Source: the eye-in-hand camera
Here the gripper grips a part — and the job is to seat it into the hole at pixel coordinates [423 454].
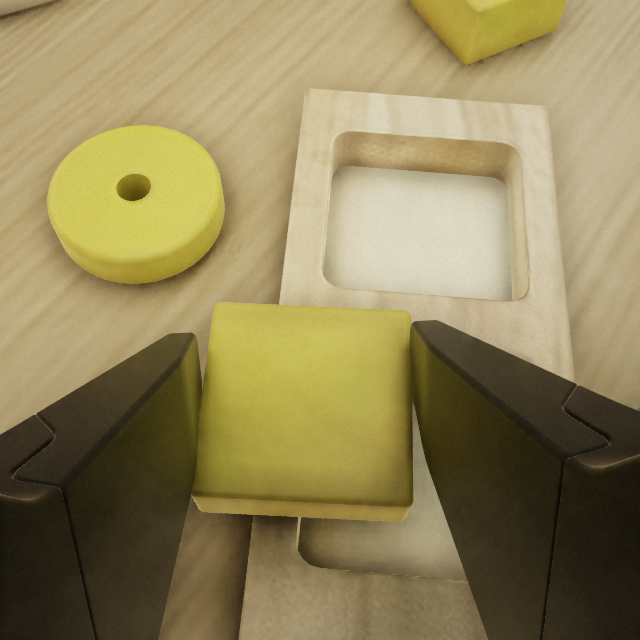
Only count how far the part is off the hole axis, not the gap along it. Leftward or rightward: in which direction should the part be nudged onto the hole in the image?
Rightward
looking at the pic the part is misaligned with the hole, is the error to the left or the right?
to the left
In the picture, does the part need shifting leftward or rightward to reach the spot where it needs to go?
It needs shifting rightward.
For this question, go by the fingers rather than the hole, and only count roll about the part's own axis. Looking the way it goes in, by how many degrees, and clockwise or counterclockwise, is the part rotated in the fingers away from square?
It's rotated 6° clockwise away from square.
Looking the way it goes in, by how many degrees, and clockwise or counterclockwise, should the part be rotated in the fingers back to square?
It should be rotated 6° counterclockwise back to square.
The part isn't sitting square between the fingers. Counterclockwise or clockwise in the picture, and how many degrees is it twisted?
Clockwise, 6°
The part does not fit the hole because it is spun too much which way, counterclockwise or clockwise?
counterclockwise
